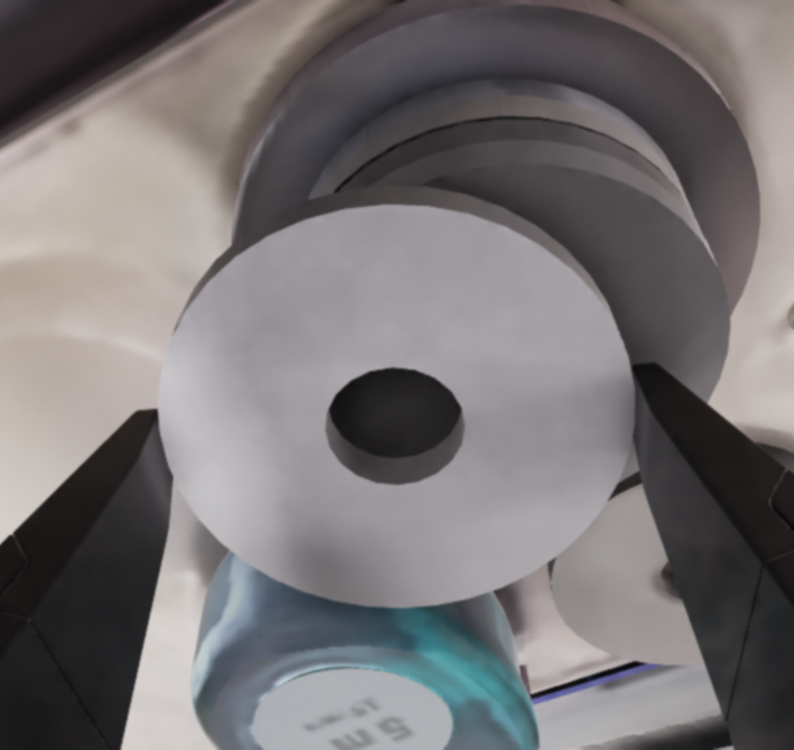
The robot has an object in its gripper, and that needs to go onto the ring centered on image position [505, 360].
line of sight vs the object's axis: 32°
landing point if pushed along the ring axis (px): (393, 362)
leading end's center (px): (394, 402)
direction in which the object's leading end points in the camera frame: [0.03, -0.50, 0.86]
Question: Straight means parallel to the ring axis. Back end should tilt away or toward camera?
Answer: away
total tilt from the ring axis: 9°
